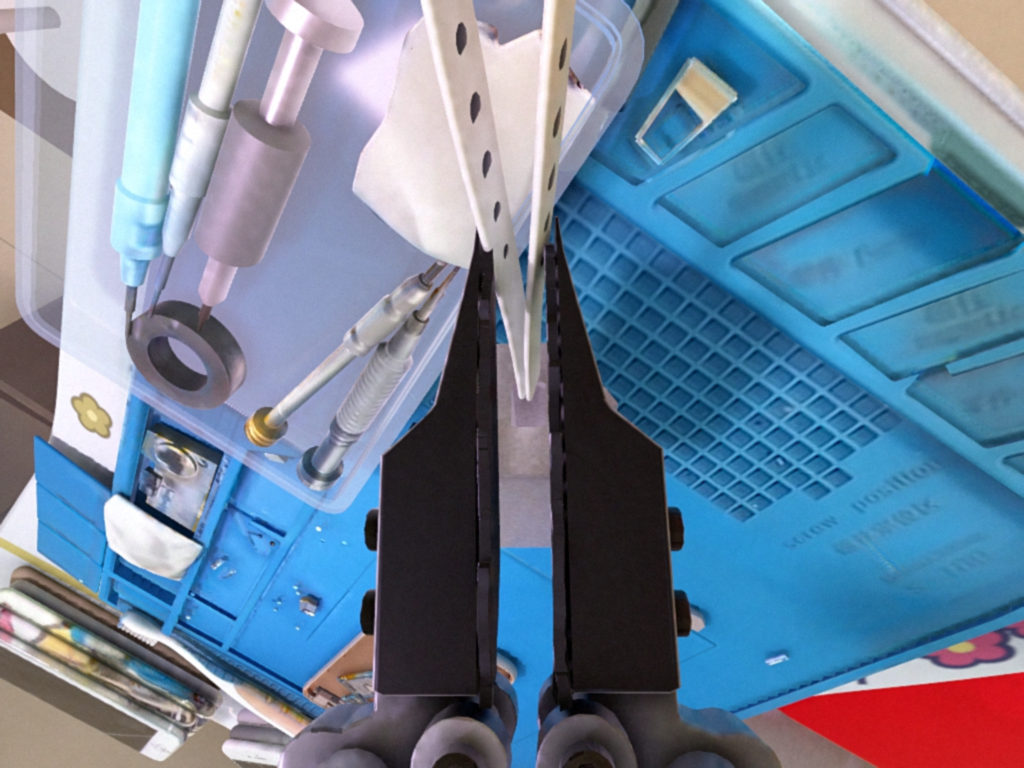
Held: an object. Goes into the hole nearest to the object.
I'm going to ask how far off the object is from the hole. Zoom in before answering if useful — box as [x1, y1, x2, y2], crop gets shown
[400, 300, 620, 520]
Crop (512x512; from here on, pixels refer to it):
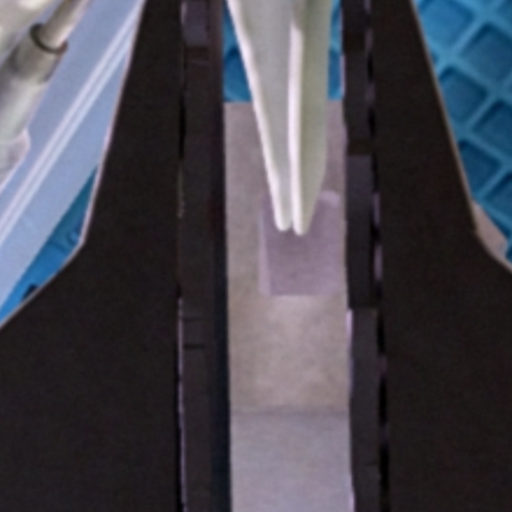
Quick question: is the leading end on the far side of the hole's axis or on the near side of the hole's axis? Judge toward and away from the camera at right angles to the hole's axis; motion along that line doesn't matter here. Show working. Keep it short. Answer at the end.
Leading end at (301, 196), hole at (299, 242)
Gap along the axis ≈ 2.7 mm
Pushed straight in, it lands at (302, 212)
Its miss has a component of 29.6 px to the far side
Scale that way ≈ 9.28 px/mm
Offset = 29.6 / 9.28 = 3.2 mm
Answer: Far side
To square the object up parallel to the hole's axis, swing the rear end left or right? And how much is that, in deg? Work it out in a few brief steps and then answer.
Leading end at (301, 196)
20 mm back along its center line: (293, 76)
If it were straight, that would be at (292, 61)
The difference has a component of 0.1 px right
At about 12.7 px/mm, that's 0.1 / 12.7 = 0.0 mm
Its rear end leans asin(0.0 / 20) = 0° that way
Answer: 0°
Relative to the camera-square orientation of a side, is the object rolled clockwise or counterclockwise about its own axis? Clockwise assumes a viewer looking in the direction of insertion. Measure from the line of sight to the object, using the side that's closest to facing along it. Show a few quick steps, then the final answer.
Across its leading end, its midline runs from (285, 193) to (317, 200)
Square to the camera, that would run from (285, 197) to (317, 195)
So it's rolled about 18° clockwise
Answer: Clockwise
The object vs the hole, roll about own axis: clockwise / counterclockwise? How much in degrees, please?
Clockwise, 15°
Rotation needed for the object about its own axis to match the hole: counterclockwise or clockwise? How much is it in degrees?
Counterclockwise, 15°
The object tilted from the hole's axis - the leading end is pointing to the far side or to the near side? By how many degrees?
Far side, 4°
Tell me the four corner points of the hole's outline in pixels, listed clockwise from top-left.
(260, 192), (339, 190), (341, 294), (258, 296)
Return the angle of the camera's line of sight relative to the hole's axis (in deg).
31°
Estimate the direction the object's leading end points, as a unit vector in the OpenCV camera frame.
[0.06, 0.47, 0.88]
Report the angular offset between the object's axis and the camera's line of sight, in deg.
28°
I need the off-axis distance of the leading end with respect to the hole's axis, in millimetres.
3.2 mm
